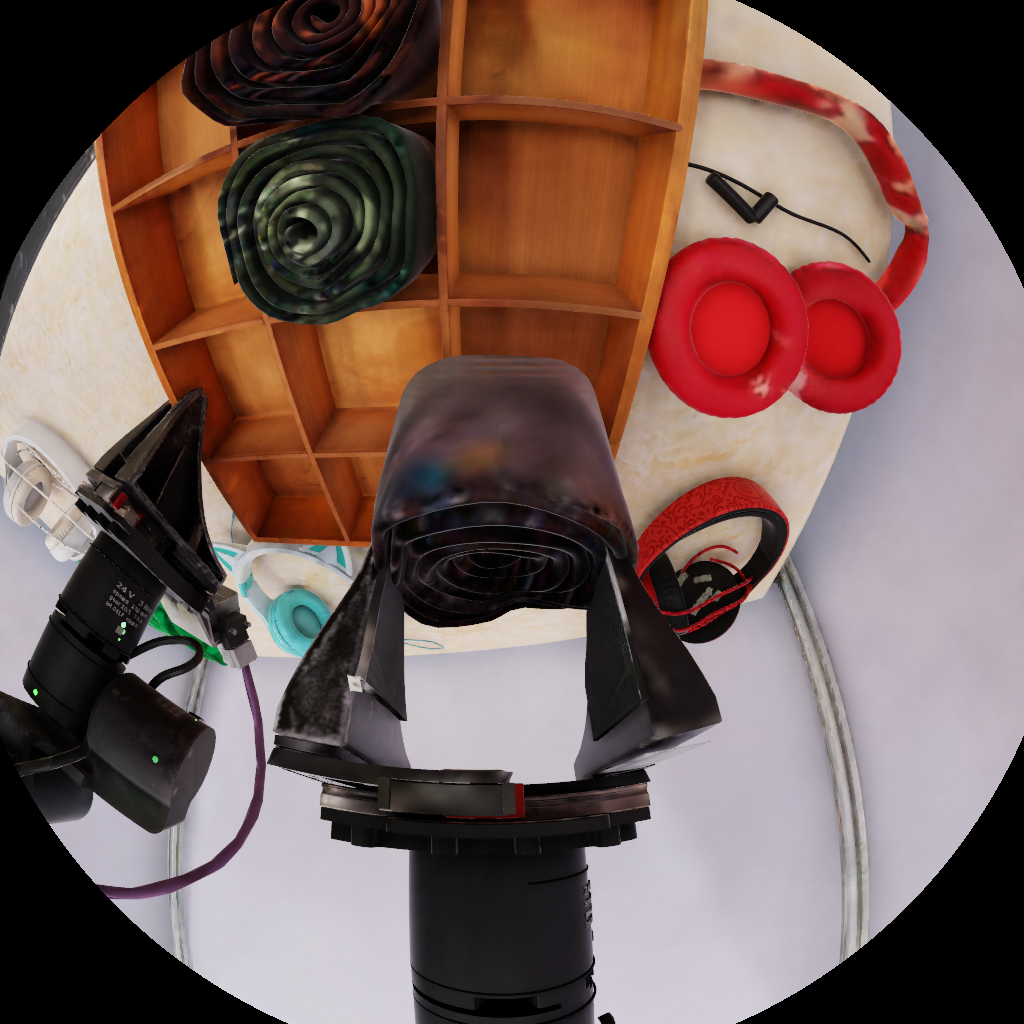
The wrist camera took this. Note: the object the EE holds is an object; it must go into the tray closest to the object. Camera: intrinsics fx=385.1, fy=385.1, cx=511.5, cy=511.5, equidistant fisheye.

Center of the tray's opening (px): (538, 389)
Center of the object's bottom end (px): (497, 435)
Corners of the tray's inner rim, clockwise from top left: (448, 306), (640, 319), (604, 456), (455, 452)
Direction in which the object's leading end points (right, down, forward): [-0.03, -0.82, 0.57]

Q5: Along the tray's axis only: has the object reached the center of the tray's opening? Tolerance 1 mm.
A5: No
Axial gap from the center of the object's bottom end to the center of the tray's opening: 25.2 mm
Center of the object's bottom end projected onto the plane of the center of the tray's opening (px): (497, 402)
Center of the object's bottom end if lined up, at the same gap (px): (543, 420)

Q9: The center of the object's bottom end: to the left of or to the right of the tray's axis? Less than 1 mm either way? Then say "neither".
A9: Left

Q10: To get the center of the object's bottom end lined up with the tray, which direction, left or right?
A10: Right

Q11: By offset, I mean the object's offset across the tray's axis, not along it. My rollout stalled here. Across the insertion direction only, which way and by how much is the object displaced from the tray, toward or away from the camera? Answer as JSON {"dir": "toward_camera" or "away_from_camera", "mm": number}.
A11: {"dir": "away_from_camera", "mm": 6.0}

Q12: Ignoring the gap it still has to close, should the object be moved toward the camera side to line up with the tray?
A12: Yes

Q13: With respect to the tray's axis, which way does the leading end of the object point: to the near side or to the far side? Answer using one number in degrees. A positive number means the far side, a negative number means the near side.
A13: -5

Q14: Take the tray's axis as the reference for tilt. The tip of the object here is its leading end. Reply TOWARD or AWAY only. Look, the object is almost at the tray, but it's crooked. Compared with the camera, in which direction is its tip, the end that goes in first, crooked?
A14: TOWARD
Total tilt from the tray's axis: 5 deg
